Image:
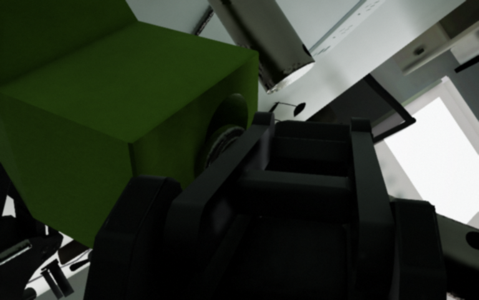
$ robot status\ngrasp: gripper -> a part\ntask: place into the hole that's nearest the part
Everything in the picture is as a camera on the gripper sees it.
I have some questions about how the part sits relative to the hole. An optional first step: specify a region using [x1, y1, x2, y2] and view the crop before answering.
[140, 80, 330, 270]
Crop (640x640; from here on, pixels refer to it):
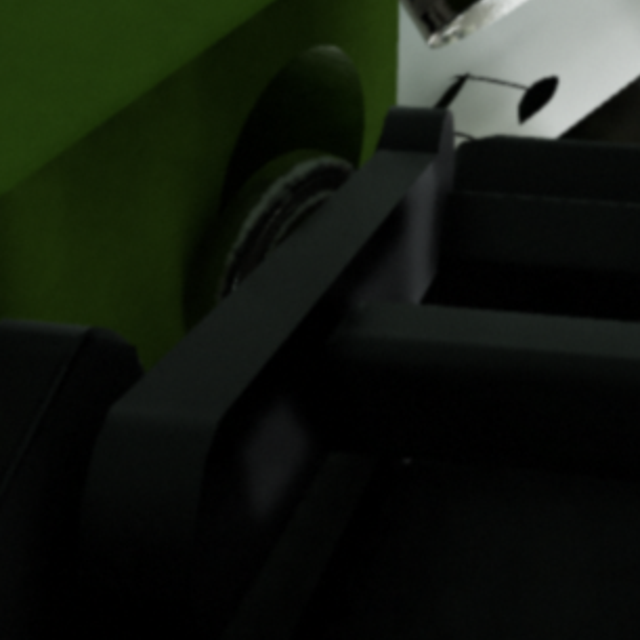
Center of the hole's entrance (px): x=294, y=177
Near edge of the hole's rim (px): x=232, y=151
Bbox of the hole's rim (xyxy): [216, 46, 364, 305]
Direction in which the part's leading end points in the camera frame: [-0.81, -0.32, 0.50]
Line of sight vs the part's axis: 58.6°
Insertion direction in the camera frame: [-0.85, -0.30, 0.43]
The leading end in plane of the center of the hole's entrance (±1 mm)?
Yes
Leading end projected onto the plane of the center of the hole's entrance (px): x=256, y=264
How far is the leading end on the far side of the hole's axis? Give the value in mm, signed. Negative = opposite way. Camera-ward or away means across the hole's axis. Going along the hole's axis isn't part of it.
-1
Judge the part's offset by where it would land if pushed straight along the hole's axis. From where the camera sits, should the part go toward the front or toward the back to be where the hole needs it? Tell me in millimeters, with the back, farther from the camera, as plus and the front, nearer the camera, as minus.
+1 mm
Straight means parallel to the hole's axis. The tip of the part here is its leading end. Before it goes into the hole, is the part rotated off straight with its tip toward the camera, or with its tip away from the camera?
It's rotated with its tip away from the camera.
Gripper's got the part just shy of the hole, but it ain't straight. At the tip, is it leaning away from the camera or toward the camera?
Away
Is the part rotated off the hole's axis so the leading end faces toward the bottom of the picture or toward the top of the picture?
Up
